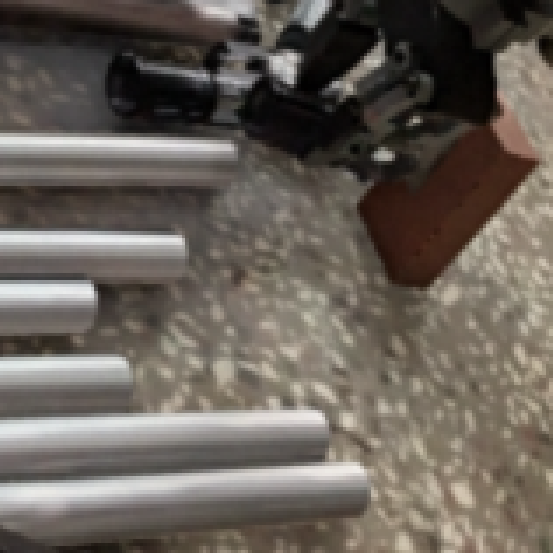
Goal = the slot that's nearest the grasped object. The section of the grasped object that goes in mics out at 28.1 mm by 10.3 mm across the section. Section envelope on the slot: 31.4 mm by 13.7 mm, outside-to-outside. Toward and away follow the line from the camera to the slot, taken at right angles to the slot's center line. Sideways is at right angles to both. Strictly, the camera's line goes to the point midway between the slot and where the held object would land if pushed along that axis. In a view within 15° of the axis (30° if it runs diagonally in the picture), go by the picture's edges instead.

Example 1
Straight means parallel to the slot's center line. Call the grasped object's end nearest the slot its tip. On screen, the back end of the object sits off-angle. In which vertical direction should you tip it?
Down
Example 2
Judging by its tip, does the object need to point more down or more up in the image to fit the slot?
up
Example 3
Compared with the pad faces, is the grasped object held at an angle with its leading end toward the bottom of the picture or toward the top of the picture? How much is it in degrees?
5° down
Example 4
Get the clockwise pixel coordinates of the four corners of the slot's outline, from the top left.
(440, 117), (454, 142), (416, 189), (403, 165)
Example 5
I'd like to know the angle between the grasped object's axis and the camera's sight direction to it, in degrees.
56
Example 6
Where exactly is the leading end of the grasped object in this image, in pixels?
(407, 165)
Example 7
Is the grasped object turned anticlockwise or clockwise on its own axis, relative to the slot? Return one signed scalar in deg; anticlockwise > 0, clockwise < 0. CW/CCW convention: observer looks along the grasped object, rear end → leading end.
-18
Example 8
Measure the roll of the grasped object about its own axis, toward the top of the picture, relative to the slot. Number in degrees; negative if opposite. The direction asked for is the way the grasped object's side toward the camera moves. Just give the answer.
-18
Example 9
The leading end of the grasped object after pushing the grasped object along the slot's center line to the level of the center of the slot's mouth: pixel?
(429, 170)
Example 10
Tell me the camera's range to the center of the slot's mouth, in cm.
64.6 cm
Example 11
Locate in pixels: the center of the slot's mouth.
(428, 154)
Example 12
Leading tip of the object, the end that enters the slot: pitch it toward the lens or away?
Away
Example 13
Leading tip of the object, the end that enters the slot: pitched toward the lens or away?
Toward the lens
